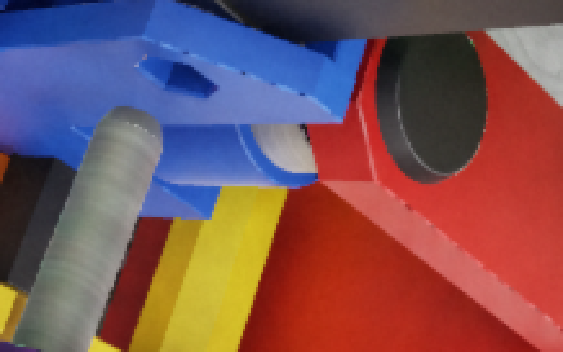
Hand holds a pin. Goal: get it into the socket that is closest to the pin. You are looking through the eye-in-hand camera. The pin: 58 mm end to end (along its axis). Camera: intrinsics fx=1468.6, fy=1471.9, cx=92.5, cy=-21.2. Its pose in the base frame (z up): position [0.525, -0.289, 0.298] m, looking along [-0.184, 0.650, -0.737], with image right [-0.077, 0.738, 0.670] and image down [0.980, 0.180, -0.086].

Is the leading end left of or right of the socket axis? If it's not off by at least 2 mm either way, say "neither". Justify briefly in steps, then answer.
Leading end at [136, 119], socket at [176, 77]
Gap along the axis ≈ 6.6 mm
Pushed straight in, it lands at [155, 68]
Its miss has a component of 22.4 px left
Scale that way ≈ 8.65 px/mm
Offset = 22.4 / 8.65 = 2.6 mm
=> Left

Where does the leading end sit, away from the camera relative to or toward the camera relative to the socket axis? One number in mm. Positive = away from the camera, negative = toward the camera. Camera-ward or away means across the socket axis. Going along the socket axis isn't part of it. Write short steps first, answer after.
Leading end at [136, 119], socket at [176, 77]
Gap along the axis ≈ 6.6 mm
Pushed straight in, it lands at [155, 68]
Its miss has a component of 1.0 px toward the camera
Scale that way ≈ 3.0 px/mm
Offset = 1.0 / 3.0 = 0.3 mm
=> -0.3

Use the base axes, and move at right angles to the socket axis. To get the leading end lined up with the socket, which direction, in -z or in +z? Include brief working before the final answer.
Move right ≈ 2.6 mm, along [0.29, 0.71, 0.65]
Move away from the camera ≈ 0.3 mm, along [0.21, 0.61, -0.76]
z: 2.6 × 0.65 + 0.3 × -0.76 = 1.5 mm
=> +z

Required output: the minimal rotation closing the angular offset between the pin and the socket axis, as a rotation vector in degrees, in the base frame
[1, 3, 3]

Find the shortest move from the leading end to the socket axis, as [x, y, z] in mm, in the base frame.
[0.8, 2.0, 1.4]

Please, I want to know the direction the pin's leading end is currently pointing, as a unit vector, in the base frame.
[-0.91, 0.40, -0.04]

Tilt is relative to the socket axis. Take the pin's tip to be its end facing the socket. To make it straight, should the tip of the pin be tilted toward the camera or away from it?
The tip should be tilted 5° toward the camera.

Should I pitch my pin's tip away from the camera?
No.

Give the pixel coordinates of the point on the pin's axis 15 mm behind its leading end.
[91, 237]

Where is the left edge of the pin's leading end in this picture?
[106, 107]

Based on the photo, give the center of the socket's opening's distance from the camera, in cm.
17.1 cm

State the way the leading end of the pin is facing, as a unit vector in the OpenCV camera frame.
[0.34, -0.82, 0.46]
